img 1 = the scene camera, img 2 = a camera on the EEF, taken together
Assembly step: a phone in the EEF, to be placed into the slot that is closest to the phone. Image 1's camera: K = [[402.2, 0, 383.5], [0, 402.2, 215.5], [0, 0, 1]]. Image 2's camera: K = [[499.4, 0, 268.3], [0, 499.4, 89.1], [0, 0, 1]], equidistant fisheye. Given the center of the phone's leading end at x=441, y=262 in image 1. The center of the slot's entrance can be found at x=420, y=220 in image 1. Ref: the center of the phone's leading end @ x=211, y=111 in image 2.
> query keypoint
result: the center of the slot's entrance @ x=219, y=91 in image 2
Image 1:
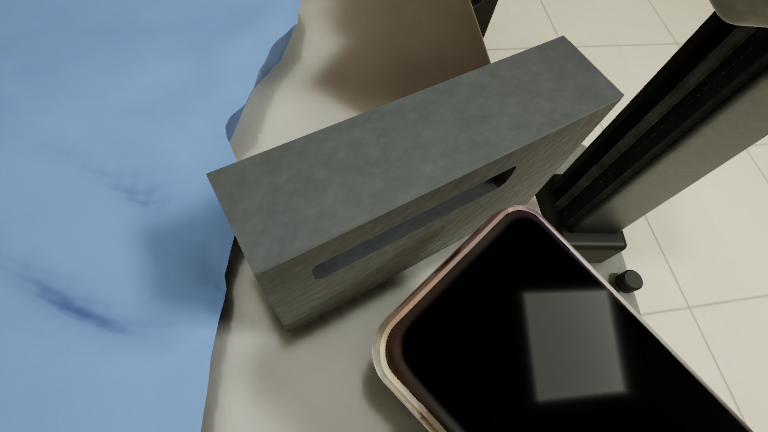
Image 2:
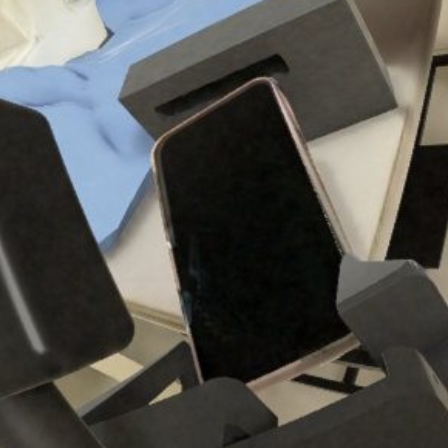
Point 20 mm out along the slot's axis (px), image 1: x=452, y=267
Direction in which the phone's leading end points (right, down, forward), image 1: [-0.68, -0.72, 0.14]
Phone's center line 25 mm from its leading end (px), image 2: x=220, y=142
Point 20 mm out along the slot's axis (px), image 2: x=216, y=114
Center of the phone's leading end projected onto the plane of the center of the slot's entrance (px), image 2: x=214, y=91
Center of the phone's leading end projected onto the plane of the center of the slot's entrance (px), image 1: x=415, y=222
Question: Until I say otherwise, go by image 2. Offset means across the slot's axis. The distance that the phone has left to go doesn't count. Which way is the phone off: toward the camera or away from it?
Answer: Away from the camera, 0.9 mm.
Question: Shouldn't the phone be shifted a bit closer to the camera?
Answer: Yes
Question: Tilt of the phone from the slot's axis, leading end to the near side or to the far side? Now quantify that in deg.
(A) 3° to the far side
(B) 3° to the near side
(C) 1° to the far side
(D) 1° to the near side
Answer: A
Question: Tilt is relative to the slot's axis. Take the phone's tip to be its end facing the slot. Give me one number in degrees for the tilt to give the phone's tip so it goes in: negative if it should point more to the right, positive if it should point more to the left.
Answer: -15°
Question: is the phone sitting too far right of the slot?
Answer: no
